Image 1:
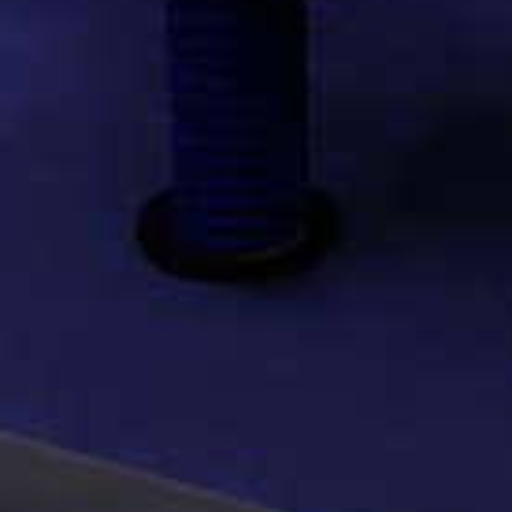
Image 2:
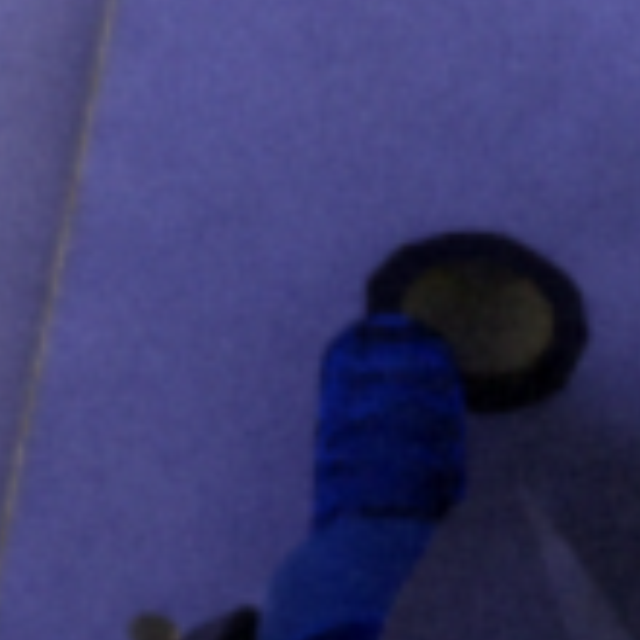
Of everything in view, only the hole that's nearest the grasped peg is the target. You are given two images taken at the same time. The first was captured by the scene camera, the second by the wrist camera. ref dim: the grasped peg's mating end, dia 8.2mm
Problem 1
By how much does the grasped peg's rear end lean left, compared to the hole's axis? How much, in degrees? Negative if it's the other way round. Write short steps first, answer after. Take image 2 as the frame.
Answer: Leading end at (392, 374)
20 mm back along its center line: (386, 607)
If it were straight, that would be at (352, 611)
The difference has a component of 33.5 px right
At about 19.47 px/mm, that's 33.5 / 19.47 = 1.7 mm
Its rear end leans asin(1.7 / 20) = 5° that way, so its leading end points left
Answer: -5
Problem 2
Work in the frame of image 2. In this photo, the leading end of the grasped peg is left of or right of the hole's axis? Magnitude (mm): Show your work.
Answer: Leading end at (392, 374), hole at (475, 323)
Gap along the axis ≈ 3.4 mm
Pushed straight in, it lands at (398, 338)
Its miss has a component of 74.0 px left
Scale that way ≈ 17.47 px/mm
Offset = 74.0 / 17.47 = 4.2 mm
Answer: 4.2 mm left
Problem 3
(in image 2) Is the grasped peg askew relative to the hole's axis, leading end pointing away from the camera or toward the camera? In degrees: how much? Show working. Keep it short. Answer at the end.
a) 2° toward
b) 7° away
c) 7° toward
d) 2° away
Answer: If it were straight, the grasped peg would be seen about 38° from end-on
It's seen about 36° from end-on
Its rear end leans 38 - 36 = 2° toward the camera, so its leading end points away from the camera
Answer: d
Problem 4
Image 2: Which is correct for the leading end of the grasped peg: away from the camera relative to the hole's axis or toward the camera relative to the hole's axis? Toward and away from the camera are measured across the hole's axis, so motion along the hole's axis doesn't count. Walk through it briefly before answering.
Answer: Image 2: leading end at (392, 374), hole at (475, 323)
Image 1: leading end at (241, 221), hole at (237, 225)
Let g be the gap along the axis, d the offset away from image 2's camera, and s the offset to the right in image 2
s ≈ -4.2 mm
In image 2 it looks 3.5 mm out along the axis: 0.6 g + 0.8 d + 0.01 s = 3.5
In image 1 it looks 0.3 mm out along the axis: 0.84 g - 0.2 d + 0.51 s = 0.3
Solving: g = 3.4 mm, d = 1.9 mm
Answer: Away
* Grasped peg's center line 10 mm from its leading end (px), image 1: (237, 70)
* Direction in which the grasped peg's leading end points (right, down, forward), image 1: [0.02, 0.88, 0.47]
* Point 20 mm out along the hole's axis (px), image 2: (444, 553)
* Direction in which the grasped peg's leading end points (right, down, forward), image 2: [0.04, -0.46, 0.89]
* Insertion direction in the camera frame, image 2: [0.13, -0.47, 0.87]
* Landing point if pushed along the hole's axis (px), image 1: (242, 267)
